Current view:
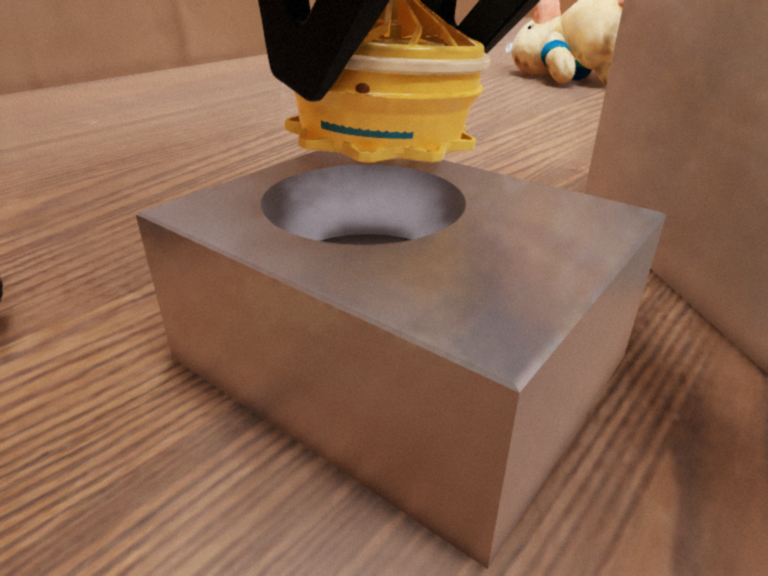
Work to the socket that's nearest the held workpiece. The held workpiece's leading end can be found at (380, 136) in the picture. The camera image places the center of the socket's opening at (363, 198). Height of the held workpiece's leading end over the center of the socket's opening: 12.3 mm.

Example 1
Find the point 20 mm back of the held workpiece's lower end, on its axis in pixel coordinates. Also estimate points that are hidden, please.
(385, 56)
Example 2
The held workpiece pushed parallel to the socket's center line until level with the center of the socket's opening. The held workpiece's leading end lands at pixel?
(380, 179)
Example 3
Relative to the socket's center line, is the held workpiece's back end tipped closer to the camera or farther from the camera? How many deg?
2° farther
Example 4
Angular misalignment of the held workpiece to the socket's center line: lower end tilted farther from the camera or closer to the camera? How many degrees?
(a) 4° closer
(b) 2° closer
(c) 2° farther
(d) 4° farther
b
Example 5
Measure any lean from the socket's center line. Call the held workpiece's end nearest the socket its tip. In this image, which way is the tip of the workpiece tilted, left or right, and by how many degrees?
Left, 3 degrees
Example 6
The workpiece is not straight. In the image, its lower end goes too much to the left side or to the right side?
left
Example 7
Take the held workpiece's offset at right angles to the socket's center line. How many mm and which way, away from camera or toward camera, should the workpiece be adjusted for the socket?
13.3 mm toward the camera.
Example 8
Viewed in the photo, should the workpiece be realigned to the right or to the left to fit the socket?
Left
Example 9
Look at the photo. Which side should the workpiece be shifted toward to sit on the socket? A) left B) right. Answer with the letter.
A
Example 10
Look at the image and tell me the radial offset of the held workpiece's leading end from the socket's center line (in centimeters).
1.41
